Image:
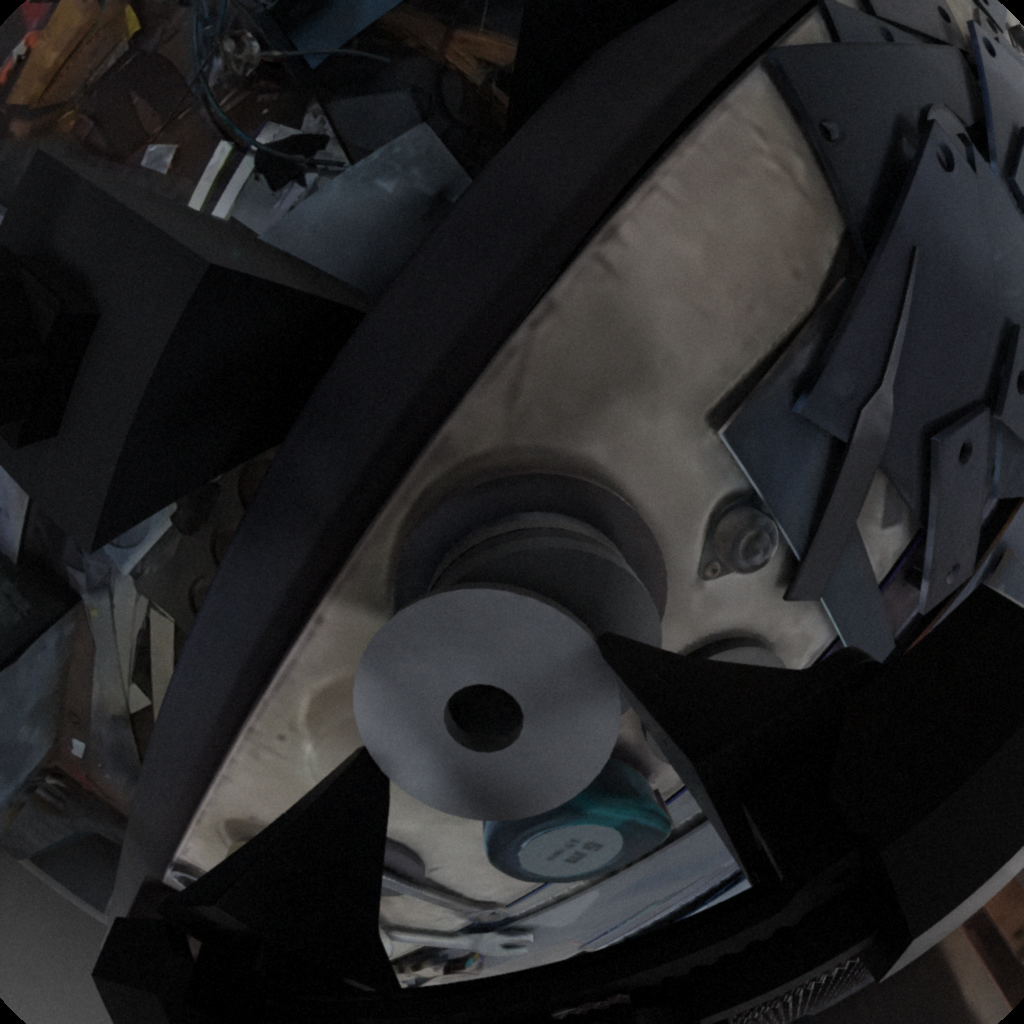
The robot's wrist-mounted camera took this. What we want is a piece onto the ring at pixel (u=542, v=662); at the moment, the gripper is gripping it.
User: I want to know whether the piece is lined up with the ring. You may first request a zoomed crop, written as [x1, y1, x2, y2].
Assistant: [190, 340, 810, 960]
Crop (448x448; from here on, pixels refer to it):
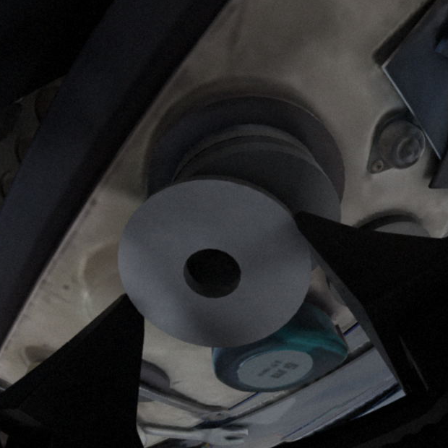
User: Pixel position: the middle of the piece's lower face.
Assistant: [214, 265]
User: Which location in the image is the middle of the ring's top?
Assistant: [254, 232]
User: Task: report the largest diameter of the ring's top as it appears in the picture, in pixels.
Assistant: 178 px
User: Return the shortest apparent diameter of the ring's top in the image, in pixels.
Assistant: 142 px
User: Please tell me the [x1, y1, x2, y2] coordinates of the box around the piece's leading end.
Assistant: [124, 174, 308, 336]
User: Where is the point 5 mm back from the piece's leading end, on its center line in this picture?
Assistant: [212, 271]
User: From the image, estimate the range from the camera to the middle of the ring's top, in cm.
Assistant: 14.6 cm
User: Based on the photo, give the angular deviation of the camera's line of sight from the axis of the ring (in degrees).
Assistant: 37°
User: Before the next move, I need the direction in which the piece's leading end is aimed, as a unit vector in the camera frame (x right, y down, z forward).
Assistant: [0.05, -0.08, 1.00]
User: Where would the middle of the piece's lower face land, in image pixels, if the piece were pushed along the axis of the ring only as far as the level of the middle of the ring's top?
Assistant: [213, 249]
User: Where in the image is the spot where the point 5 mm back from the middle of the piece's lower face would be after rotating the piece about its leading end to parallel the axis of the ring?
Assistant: [214, 273]
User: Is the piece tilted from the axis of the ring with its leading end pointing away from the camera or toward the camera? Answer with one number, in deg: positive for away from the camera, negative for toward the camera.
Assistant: +15
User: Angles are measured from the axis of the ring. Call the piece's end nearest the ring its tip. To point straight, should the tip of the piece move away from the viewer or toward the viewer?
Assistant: toward
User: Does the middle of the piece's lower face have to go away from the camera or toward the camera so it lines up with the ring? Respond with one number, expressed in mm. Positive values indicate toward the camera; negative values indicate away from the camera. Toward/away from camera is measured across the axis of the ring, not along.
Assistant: +5.9
